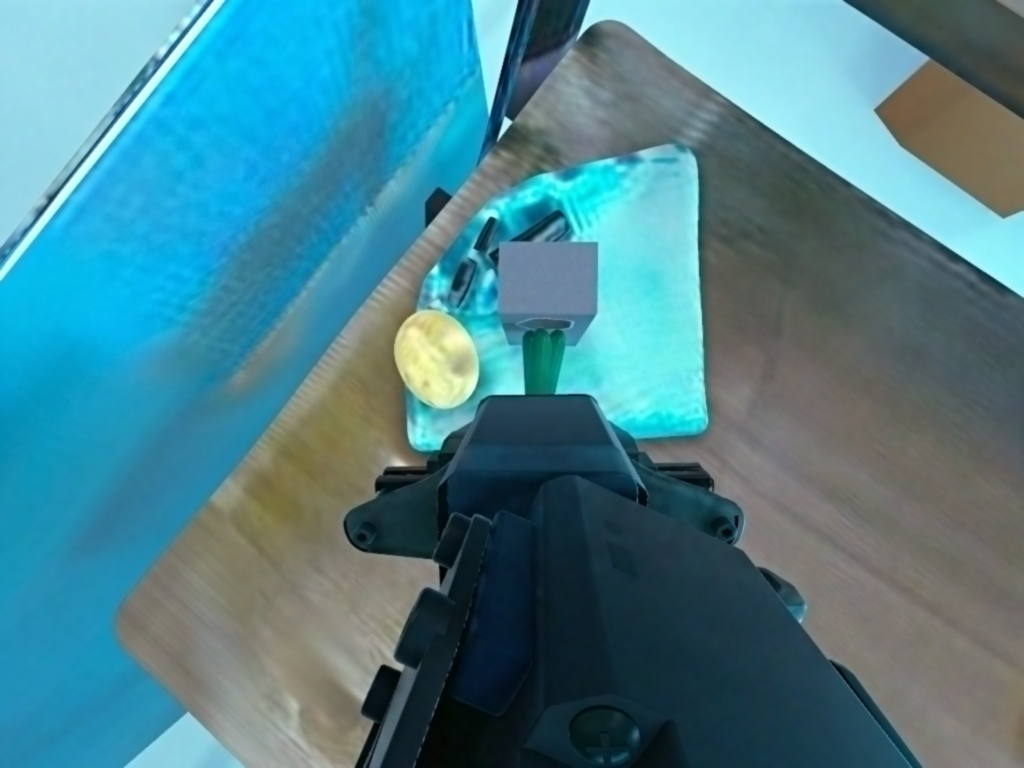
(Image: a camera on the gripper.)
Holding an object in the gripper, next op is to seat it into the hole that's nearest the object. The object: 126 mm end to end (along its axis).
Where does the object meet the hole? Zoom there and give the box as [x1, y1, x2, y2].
[500, 290, 600, 390]
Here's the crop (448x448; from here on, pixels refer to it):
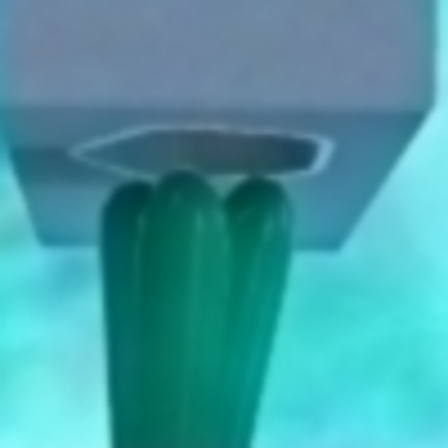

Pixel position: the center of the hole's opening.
(205, 155)

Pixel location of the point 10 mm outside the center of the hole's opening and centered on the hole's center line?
(203, 268)

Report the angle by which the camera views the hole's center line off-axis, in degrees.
78

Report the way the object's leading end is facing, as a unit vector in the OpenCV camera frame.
[0.05, -1.00, 0.07]

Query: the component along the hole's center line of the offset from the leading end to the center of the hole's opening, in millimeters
2

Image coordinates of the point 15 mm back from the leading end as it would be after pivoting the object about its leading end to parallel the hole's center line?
(200, 347)

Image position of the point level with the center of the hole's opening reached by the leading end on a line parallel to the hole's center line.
(204, 161)

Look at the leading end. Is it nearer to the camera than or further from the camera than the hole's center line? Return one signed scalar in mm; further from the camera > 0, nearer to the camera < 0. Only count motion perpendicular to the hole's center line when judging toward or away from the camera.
3

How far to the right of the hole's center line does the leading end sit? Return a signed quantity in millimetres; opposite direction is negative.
0
